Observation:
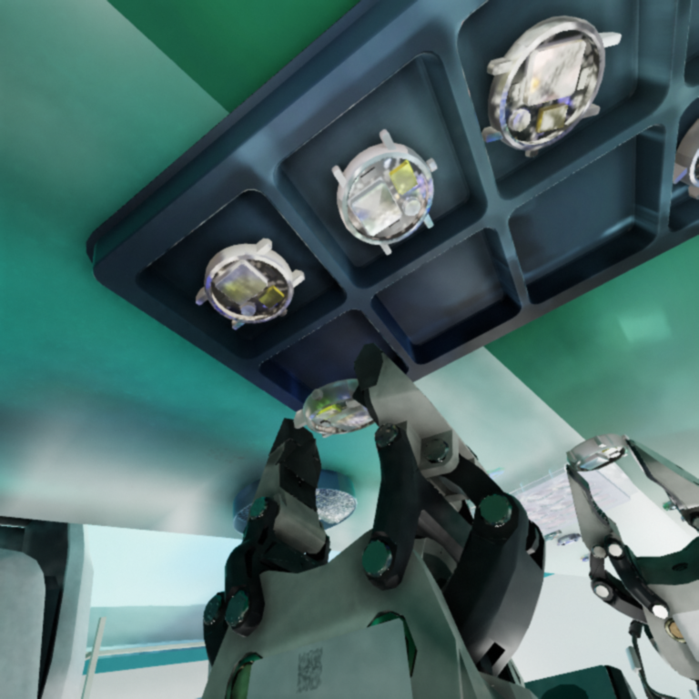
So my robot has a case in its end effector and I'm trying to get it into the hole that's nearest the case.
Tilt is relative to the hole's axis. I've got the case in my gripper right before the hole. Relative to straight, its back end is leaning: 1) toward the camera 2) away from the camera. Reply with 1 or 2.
2

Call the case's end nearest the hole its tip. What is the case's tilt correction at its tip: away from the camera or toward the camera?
The tip needs 8.7° away from the camera.

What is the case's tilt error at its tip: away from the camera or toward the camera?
The tip is off by 8.7° toward the camera.

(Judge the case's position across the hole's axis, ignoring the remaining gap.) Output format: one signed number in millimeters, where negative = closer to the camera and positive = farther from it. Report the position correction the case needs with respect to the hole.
15.2
